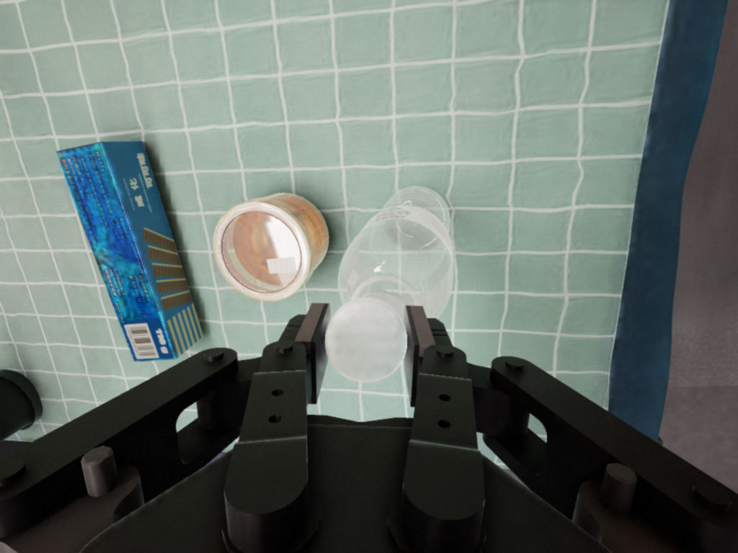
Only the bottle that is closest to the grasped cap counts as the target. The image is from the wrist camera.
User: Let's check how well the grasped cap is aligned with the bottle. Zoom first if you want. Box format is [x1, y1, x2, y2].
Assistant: [280, 240, 440, 400]
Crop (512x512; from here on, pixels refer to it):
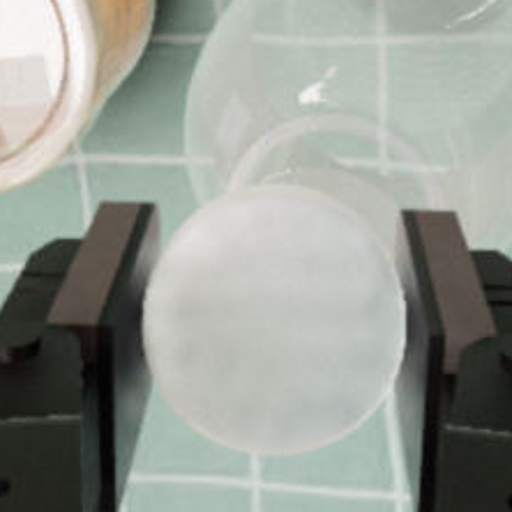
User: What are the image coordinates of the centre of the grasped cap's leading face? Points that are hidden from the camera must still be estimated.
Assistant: [275, 305]
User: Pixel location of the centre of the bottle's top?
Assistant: [319, 263]
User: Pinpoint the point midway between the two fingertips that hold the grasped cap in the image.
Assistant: [276, 300]
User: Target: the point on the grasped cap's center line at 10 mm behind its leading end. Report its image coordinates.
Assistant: [274, 321]
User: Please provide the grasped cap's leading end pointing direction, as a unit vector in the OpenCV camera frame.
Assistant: [0.00, -0.03, 1.00]
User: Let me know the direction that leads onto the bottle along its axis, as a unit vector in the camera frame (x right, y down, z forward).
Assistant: [0.18, -0.33, 0.93]
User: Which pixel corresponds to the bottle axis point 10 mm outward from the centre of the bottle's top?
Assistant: [306, 299]
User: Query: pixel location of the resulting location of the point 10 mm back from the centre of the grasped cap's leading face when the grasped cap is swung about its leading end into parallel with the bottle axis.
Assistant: [259, 346]
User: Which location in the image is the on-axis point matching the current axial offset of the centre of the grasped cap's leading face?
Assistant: [309, 291]
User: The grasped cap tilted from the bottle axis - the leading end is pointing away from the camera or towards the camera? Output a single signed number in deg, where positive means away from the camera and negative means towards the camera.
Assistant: +20
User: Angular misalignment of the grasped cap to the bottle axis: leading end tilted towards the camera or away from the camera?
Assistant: Away
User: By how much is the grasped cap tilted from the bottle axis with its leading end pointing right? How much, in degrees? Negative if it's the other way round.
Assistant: -4
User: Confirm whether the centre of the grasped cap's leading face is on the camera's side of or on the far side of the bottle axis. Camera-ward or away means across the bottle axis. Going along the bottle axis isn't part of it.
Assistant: Far side
